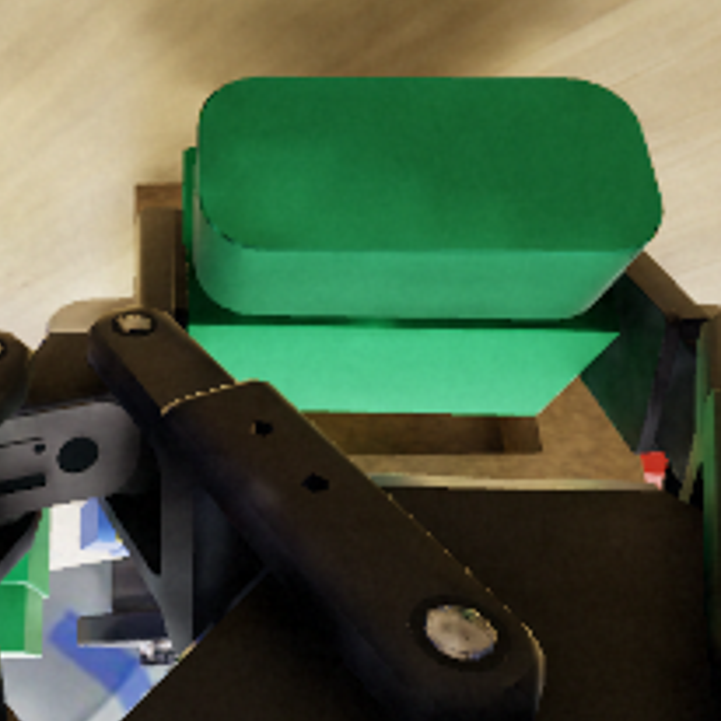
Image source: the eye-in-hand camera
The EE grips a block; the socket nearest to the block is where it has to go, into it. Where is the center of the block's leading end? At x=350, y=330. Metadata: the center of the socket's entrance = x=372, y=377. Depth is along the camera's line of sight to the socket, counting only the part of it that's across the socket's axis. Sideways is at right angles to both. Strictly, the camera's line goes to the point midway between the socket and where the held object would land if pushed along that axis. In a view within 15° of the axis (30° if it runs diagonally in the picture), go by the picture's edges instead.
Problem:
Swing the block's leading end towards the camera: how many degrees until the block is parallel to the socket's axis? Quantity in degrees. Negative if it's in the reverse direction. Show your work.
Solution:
If it were straight, the block would be seen about 21° from end-on
It's seen about 25° from end-on
Its rear end leans 25 - 21 = 4° farther from the camera, so its leading end points closer to the camera
=> -4
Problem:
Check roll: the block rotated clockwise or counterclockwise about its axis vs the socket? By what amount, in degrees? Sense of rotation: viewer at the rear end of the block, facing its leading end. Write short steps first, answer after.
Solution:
Across its leading end, its midline runs from x=180, y=327 to x=524, y=332
Matched to the socket, that would run from x=180, y=332 to x=523, y=327
So it's rolled about 2° clockwise
=> Clockwise, 2°
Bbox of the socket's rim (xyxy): [216, 301, 543, 457]
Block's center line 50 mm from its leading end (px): x=408, y=191
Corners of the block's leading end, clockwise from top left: x=180, y=253, x=510, y=257, x=539, y=415, x=179, y=408
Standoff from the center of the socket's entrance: 30.0 mm
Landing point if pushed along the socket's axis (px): x=329, y=376
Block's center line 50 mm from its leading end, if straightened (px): x=404, y=210
